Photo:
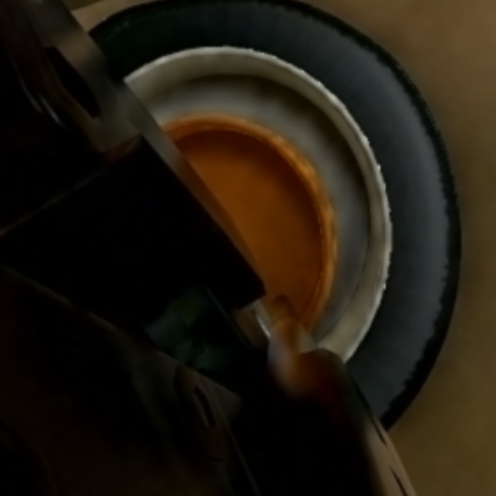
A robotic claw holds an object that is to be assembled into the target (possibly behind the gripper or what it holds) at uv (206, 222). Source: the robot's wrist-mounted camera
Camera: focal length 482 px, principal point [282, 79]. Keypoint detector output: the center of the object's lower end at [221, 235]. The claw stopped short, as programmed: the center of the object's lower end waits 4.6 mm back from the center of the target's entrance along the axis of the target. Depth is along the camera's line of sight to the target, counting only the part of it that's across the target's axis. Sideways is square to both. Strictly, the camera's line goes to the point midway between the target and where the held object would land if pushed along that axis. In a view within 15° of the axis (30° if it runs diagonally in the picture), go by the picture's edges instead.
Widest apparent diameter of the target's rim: 351 px
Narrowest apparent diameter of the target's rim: 320 px
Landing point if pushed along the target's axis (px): [227, 232]
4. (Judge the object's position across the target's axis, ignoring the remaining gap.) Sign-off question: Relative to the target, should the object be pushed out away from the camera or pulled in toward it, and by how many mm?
Out away from the camera, 4.3 mm
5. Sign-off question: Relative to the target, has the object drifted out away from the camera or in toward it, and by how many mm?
In toward the camera, 4.3 mm
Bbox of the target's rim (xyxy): [59, 54, 380, 405]
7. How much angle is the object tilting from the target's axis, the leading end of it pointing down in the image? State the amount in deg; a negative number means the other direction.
0
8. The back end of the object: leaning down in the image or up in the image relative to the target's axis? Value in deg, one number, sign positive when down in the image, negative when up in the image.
0
